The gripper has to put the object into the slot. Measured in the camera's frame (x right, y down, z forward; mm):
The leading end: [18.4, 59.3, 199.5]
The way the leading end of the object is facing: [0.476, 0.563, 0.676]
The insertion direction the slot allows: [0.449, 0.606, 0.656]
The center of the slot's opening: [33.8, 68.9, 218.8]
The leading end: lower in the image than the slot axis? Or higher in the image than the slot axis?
lower

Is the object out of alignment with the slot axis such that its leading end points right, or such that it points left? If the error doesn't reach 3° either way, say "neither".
neither

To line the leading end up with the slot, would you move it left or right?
right

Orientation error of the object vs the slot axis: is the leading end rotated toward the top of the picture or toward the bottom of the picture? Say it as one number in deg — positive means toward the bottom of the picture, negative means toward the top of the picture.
-3
